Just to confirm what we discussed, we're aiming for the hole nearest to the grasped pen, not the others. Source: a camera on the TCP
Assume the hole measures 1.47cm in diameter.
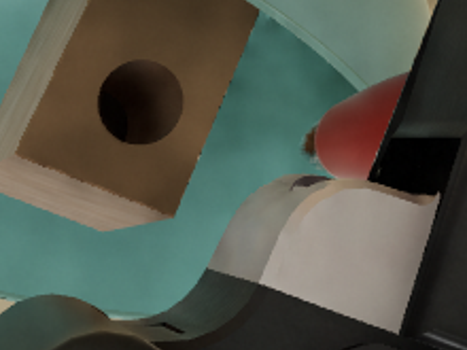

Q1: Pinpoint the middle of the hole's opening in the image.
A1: [141, 101]

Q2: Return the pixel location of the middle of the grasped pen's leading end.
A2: [312, 148]

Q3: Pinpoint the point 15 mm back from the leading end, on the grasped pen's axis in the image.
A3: [352, 140]

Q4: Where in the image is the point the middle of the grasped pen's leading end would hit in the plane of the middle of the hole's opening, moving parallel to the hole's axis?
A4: [194, 180]

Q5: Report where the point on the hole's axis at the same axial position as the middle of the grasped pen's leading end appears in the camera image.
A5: [246, 50]

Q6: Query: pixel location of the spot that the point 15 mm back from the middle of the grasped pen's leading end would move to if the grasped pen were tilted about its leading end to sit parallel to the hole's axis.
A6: [354, 137]

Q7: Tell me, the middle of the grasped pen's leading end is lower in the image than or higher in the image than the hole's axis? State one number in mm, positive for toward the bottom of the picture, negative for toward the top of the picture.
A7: 15.9

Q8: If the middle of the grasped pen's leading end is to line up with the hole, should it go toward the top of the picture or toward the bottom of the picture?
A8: up

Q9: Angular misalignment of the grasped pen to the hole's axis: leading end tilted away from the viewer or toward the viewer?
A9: away

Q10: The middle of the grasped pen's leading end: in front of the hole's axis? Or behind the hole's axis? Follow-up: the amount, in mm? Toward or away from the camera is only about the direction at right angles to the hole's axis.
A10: 4.4 mm behind

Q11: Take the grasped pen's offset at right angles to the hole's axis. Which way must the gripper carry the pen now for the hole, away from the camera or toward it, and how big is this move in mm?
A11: Toward the camera, 4.4 mm.
